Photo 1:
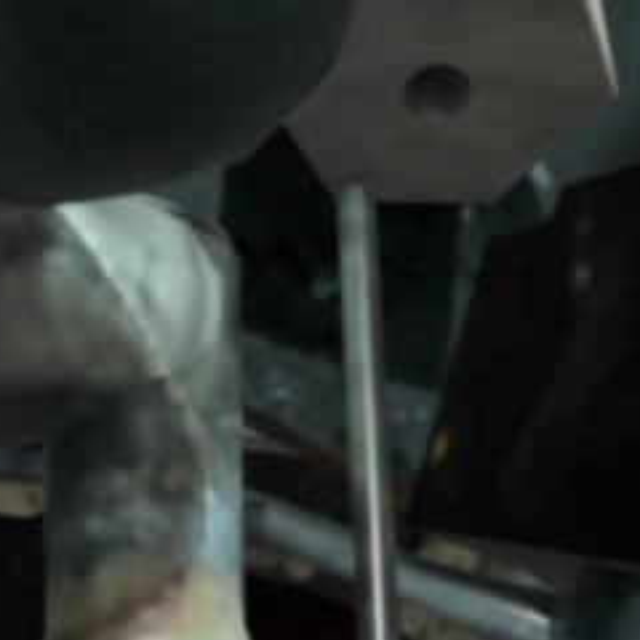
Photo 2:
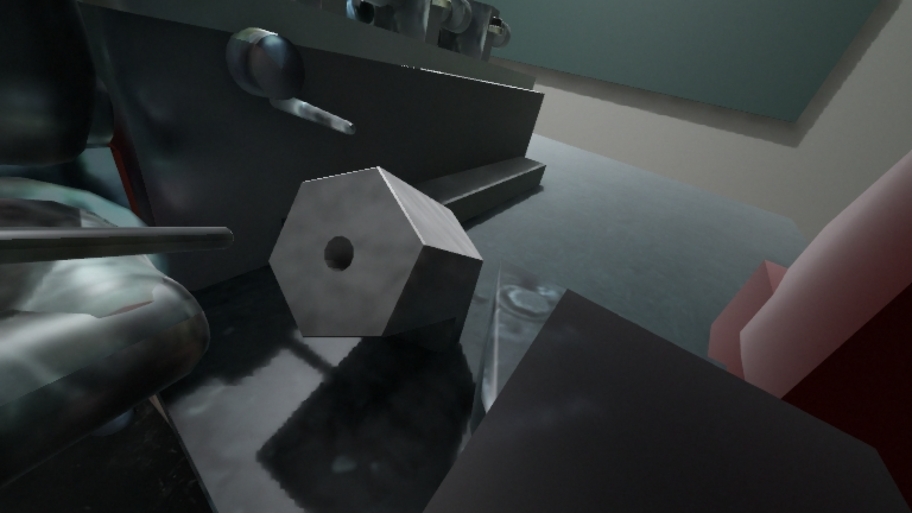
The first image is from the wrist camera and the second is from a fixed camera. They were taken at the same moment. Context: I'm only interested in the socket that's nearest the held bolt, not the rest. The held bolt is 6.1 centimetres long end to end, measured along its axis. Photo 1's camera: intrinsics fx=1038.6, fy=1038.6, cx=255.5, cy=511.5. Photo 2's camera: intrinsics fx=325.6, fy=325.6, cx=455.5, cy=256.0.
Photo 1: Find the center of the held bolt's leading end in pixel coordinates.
[355, 192]
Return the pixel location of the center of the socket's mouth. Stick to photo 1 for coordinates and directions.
[437, 92]
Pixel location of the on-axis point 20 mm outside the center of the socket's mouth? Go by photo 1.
[446, 215]
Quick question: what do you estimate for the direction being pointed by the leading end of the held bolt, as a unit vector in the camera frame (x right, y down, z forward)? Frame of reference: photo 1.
[-0.02, -0.96, 0.28]
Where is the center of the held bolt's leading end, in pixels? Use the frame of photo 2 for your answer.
[227, 237]
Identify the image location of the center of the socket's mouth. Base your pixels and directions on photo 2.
[338, 253]
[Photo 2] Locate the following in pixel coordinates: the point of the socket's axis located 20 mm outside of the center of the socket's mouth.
[264, 243]
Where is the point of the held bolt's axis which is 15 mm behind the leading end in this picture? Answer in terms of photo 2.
[132, 241]
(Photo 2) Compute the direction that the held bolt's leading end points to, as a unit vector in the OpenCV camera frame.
[0.28, -0.09, 0.95]
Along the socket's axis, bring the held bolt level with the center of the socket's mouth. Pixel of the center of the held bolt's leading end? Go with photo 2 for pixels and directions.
[302, 248]
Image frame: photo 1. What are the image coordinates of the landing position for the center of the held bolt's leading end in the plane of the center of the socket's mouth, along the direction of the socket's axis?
[352, 75]
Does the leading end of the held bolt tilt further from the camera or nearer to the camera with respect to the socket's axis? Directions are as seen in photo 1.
Nearer
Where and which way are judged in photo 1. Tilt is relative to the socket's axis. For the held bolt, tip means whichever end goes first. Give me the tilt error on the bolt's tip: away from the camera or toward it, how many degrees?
Toward the camera, 10°
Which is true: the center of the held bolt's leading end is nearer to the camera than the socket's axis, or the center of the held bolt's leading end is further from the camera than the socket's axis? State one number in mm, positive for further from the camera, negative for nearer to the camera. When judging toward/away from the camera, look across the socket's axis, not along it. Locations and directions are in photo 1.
-4.2
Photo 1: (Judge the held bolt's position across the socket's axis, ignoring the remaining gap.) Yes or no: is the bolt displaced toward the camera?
Yes
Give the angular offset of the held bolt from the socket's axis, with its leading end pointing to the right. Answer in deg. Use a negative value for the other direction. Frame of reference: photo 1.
-1
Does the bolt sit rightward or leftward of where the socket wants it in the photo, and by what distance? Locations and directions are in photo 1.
Leftward, 10.3 mm
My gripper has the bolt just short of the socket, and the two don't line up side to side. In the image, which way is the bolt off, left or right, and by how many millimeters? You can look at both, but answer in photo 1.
Left, 10.3 mm
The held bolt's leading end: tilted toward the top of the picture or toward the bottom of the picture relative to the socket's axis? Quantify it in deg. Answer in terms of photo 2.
Up, 9°
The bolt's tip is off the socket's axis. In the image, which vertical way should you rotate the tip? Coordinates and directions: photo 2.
Down
